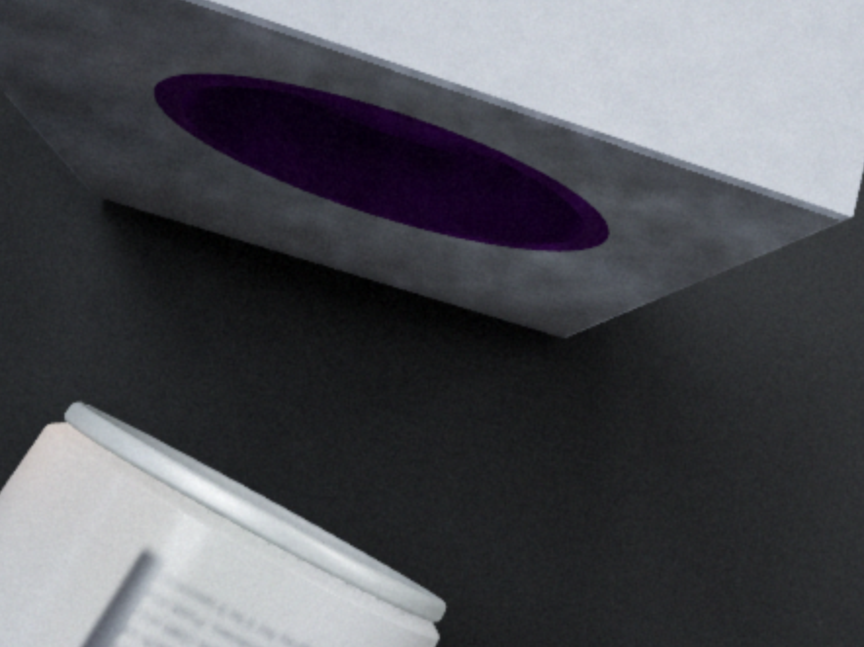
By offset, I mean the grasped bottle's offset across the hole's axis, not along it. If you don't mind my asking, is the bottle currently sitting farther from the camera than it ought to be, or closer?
closer
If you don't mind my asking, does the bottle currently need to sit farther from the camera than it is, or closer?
farther
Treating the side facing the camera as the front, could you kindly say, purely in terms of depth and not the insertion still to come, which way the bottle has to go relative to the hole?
Toward the back
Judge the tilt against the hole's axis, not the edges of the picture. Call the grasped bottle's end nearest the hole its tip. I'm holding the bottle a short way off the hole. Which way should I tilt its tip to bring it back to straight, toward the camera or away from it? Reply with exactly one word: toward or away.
toward
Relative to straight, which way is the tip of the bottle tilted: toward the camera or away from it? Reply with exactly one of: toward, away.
away
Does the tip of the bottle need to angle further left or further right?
Further left
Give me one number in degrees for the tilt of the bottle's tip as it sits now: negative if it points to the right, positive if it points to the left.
-13°
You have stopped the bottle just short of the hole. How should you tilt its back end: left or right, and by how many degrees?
Right, 13°
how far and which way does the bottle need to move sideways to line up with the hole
1.5 mm right
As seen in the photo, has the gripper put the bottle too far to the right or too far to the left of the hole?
It has put it too far to the left.
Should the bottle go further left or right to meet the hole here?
right
